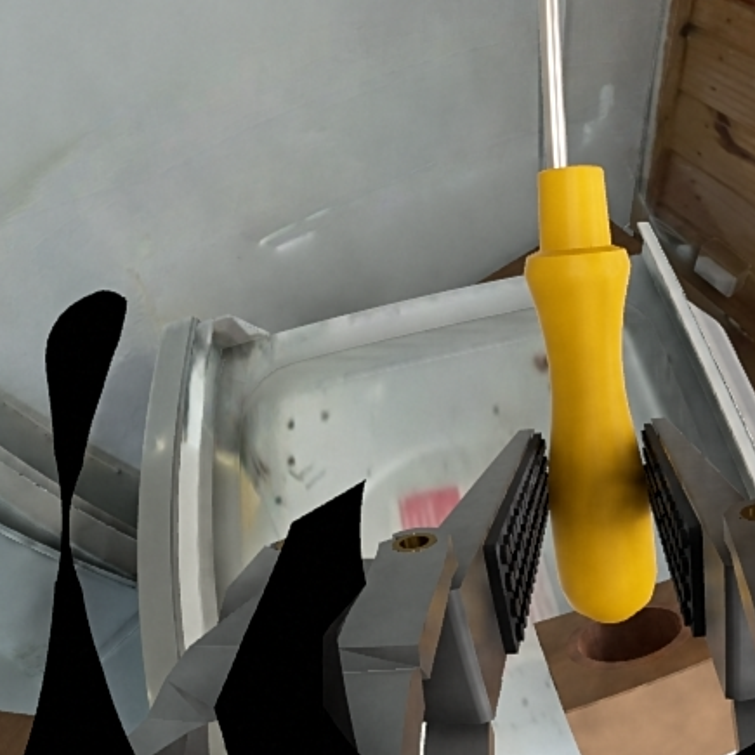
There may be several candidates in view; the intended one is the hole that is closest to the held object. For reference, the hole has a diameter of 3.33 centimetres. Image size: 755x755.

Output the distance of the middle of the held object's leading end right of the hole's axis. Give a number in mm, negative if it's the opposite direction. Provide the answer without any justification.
-3.1
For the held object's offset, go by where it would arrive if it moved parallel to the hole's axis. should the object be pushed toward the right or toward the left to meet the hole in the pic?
toward the right
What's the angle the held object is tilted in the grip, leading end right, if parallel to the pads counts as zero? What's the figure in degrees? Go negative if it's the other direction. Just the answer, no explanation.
1
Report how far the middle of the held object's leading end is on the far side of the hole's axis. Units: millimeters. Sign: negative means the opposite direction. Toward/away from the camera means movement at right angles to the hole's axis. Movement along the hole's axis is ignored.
-1.8
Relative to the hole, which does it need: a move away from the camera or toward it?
away
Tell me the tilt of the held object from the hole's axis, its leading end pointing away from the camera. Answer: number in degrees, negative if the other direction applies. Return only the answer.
15
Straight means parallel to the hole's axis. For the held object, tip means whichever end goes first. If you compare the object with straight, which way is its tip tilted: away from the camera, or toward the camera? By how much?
Away from the camera, 15 degrees
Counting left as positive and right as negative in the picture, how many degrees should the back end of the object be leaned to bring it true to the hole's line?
6°
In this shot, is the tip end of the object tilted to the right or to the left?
It's tilted to the left.
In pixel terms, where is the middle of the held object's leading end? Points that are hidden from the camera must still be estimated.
[612, 607]
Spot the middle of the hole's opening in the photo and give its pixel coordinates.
[629, 632]
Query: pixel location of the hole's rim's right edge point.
[681, 618]
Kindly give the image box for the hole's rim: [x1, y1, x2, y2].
[577, 607, 682, 662]
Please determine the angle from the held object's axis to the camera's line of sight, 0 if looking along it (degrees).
49
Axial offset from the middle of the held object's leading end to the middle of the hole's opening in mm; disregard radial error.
11.0 mm
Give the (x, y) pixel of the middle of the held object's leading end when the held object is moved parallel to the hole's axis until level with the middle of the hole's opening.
[620, 638]
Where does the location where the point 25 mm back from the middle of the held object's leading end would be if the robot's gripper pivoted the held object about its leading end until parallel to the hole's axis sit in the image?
[591, 532]
